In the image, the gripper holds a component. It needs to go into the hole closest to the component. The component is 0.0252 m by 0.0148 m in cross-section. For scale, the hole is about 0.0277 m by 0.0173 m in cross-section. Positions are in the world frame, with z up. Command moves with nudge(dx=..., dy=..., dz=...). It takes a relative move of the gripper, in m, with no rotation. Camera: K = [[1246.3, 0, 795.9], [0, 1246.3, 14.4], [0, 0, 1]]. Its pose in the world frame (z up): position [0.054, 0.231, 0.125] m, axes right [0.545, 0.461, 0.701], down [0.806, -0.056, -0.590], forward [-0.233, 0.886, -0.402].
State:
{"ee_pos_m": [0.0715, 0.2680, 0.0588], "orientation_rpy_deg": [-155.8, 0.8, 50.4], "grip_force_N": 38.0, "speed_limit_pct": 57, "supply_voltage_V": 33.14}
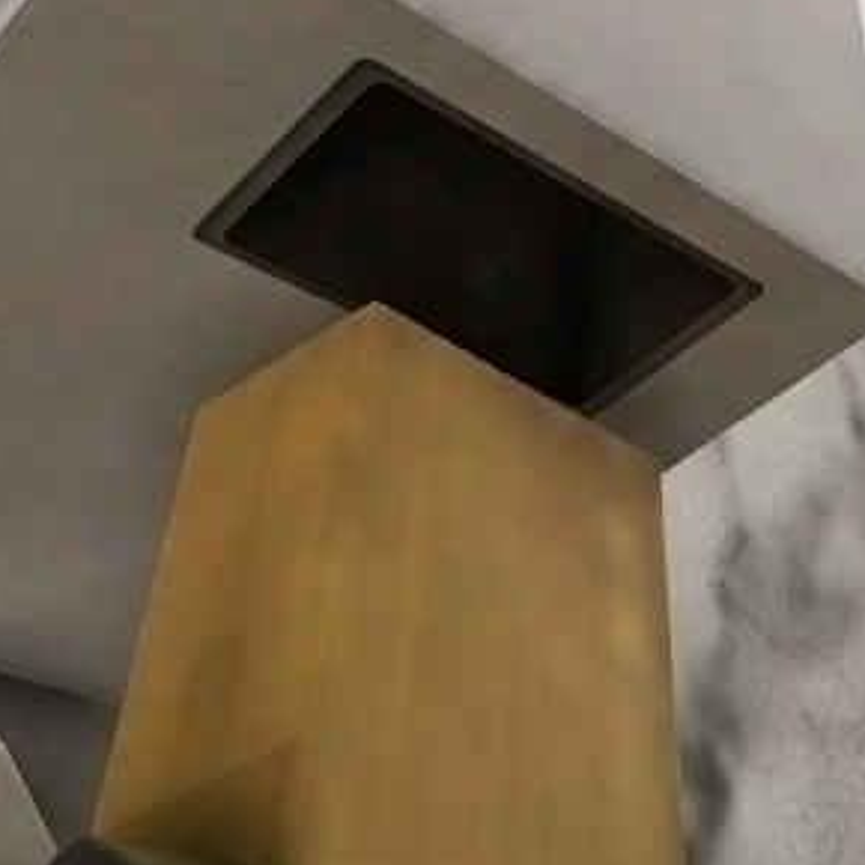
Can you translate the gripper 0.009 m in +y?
nudge(dx=0.0000, dy=0.0090, dz=0.0000)
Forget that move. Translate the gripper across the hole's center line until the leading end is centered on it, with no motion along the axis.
nudge(dx=-0.0021, dy=-0.0022, dz=0.0073)
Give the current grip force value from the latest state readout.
38.0 N
